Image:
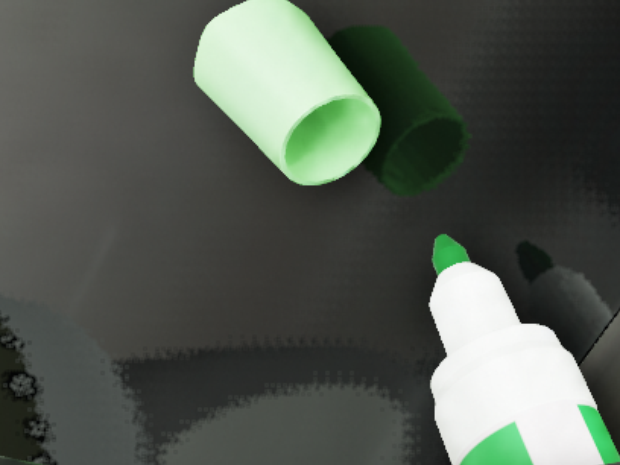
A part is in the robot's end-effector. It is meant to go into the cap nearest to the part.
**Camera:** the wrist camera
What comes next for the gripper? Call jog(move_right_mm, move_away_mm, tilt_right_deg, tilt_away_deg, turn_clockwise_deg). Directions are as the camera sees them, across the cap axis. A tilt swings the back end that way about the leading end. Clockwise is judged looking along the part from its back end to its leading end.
jog(-2.5, 0.1, 15, 1, 0)
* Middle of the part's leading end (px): [441, 237]
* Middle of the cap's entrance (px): [331, 140]
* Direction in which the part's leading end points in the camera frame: [-0.40, -0.75, 0.52]
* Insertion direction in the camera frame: [-0.62, -0.61, 0.49]
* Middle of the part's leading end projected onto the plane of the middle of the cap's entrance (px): [345, 129]
